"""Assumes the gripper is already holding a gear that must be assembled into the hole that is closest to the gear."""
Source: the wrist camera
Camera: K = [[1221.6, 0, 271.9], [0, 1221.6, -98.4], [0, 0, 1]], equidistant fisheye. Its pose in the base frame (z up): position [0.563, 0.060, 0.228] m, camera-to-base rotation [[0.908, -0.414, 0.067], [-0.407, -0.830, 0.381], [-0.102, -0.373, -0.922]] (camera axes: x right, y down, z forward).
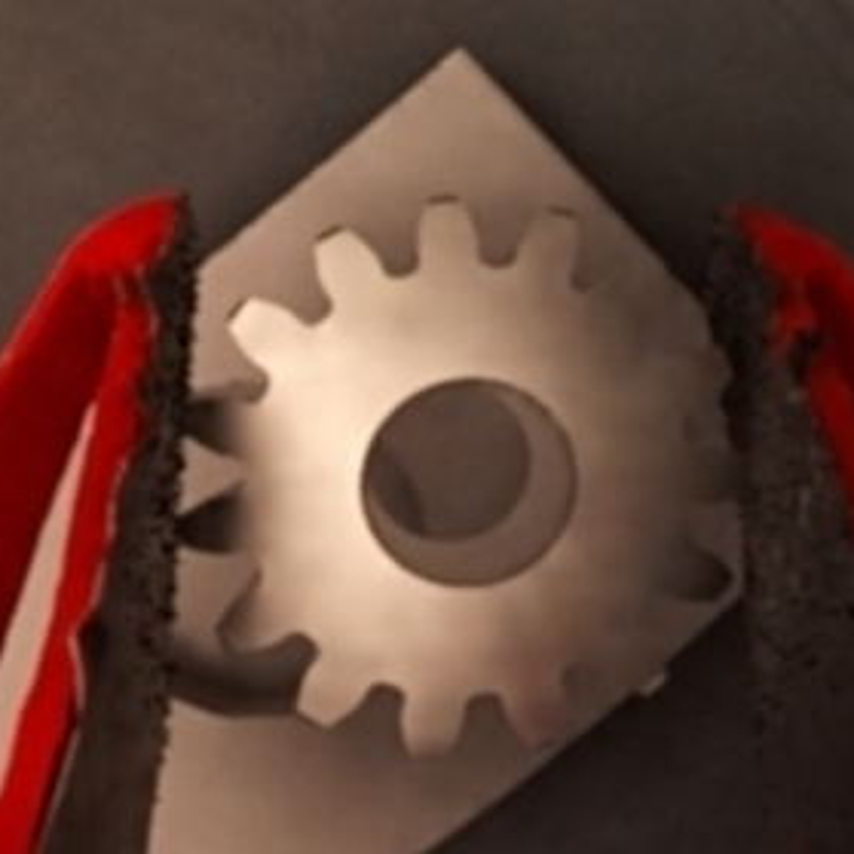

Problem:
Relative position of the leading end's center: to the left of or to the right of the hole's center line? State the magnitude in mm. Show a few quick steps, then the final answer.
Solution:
Leading end at (449, 462), hole at (247, 553)
Gap along the axis ≈ 41.7 mm
Pushed straight in, it lands at (436, 438)
Its miss has a component of 189.9 px to the right
Scale that way ≈ 8.05 px/mm
Offset = 189.9 / 8.05 = 23.6 mm
Answer: 23.6 mm right

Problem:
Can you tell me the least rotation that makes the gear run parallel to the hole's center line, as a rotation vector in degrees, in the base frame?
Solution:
[1, -1, 0]

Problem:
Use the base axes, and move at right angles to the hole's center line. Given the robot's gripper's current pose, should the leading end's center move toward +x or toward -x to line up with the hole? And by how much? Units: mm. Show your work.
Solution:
Move to the right ≈ -23.6 mm, along [0.91, -0.41, 0.00]
Move toward the bottom of the picture ≈ 14.8 mm, along [-0.41, -0.91, 0.00]
x: -23.6 × 0.91 + 14.8 × -0.41 = -27.5 mm
Answer: 27.5 mm -x

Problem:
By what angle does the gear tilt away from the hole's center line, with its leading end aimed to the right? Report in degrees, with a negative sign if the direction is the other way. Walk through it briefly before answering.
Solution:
Leading end at (449, 462)
20 mm back along its center line: (463, 478)
If it were straight, that would be at (459, 482)
The difference has a component of 3.8 px to the right
At about 13.28 px/mm, that's 3.8 / 13.28 = 0.3 mm
Its rear end leans asin(0.3 / 20) = 1° that way, so its leading end points to the left
Answer: -1

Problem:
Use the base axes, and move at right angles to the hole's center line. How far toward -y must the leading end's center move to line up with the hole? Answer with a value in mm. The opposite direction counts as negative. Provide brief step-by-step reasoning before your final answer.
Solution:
Move to the right ≈ -23.6 mm, along [0.91, -0.41, 0.00]
Move toward the bottom of the picture ≈ 14.8 mm, along [-0.41, -0.91, 0.00]
y: -23.6 × -0.41 + 14.8 × -0.91 = -3.8 mm
Answer: 3.8

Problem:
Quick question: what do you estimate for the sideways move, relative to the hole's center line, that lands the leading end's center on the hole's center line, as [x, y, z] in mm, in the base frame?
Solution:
[-27.6, -3.8, 0.0]

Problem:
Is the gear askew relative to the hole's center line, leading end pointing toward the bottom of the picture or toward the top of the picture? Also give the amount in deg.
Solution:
1 degree down

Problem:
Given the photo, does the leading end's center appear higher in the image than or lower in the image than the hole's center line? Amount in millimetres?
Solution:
14.8 mm higher

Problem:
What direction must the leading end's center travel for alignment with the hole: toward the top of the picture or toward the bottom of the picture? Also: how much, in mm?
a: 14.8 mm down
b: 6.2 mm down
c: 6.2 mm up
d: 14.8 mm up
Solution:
a

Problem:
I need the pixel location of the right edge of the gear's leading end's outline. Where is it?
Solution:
(676, 448)

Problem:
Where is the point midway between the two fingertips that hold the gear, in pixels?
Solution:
(461, 280)

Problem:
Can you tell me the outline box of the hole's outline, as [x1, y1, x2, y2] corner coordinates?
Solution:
[73, 380, 426, 717]

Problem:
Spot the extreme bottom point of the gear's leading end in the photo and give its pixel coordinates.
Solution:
(450, 683)

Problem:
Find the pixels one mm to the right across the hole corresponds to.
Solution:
8.0

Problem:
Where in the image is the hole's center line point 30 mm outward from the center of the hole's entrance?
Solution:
(211, 594)

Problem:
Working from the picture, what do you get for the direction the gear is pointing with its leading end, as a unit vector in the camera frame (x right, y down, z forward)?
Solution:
[0.09, 0.39, 0.92]

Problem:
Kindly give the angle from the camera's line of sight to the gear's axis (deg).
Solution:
5

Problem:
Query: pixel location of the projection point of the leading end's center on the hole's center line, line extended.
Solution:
(192, 615)
